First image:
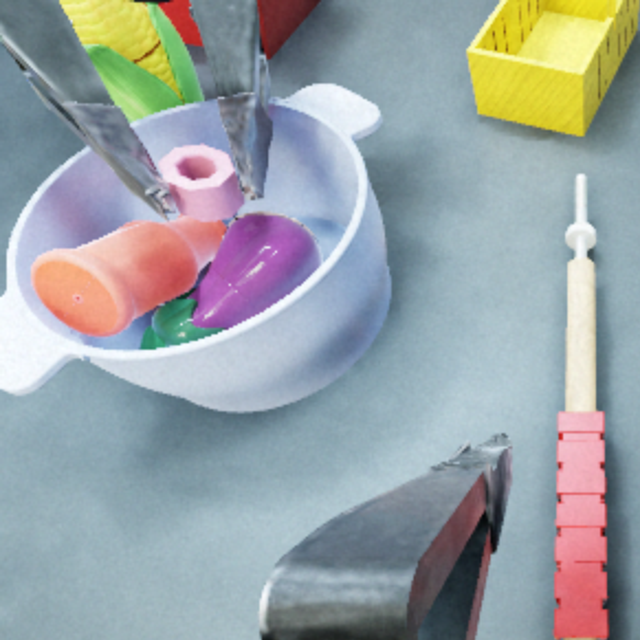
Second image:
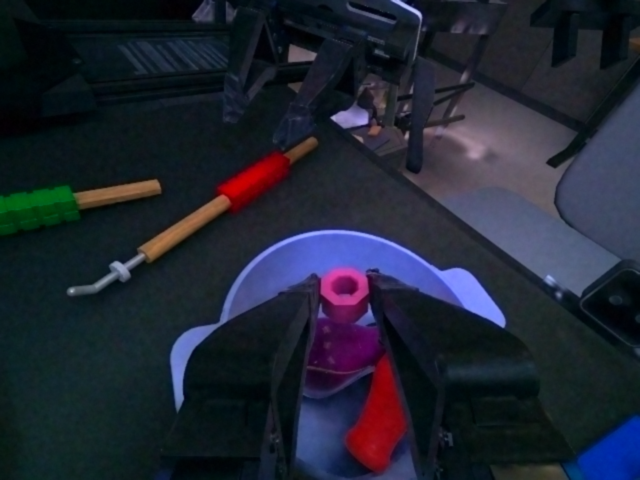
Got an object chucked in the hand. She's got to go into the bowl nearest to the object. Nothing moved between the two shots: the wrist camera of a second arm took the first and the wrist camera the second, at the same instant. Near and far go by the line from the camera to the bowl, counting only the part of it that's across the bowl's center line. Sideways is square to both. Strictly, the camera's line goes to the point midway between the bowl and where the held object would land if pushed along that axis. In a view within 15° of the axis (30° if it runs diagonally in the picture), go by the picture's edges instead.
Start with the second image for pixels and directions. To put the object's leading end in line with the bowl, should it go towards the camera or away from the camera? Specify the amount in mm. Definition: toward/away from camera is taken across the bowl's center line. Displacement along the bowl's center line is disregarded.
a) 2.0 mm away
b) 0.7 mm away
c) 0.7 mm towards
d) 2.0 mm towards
d

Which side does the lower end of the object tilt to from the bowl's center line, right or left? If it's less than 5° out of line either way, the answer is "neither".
right

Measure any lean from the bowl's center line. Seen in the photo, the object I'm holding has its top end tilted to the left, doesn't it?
Yes

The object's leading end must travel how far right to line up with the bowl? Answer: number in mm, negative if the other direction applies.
9.9

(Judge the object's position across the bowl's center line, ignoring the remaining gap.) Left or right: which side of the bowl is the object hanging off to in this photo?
left

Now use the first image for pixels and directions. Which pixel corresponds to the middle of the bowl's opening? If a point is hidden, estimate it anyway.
(193, 211)

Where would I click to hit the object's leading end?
(210, 199)

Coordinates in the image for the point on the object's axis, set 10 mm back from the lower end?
(200, 174)

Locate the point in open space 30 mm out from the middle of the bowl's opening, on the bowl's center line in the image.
(128, 133)

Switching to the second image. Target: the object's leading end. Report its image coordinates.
(344, 304)

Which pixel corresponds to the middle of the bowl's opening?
(359, 324)

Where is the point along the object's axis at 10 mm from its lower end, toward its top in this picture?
(344, 290)

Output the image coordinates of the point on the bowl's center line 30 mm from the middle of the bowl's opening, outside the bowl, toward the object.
(380, 285)

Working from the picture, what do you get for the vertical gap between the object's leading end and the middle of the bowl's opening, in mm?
5.8

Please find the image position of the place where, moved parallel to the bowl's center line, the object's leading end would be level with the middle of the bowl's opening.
(341, 311)

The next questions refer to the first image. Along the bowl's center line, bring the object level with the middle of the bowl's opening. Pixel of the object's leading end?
(220, 212)
